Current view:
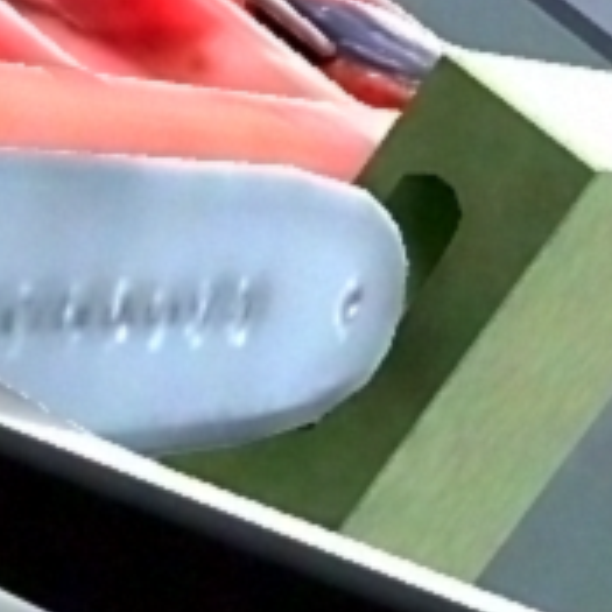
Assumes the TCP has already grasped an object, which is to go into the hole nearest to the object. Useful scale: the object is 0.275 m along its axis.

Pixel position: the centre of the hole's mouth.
[360, 305]

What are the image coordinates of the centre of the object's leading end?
[389, 303]

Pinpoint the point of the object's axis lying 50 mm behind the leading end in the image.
[107, 310]

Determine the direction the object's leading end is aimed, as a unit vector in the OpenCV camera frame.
[0.45, 0.02, 0.89]

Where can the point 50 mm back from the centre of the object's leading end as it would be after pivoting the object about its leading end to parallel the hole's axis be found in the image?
[102, 320]

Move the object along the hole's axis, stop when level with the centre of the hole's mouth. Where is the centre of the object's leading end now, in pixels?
[399, 302]

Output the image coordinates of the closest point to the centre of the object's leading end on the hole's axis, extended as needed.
[350, 306]

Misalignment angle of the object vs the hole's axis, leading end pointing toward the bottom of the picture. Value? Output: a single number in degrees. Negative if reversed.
1

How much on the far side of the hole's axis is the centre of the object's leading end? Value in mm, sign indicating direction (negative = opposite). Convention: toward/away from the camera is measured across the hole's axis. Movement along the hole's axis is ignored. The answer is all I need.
-3.3

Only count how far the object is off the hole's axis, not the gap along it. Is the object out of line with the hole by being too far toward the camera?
Yes

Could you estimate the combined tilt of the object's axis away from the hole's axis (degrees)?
1°

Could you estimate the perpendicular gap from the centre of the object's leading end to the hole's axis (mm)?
3.3 mm
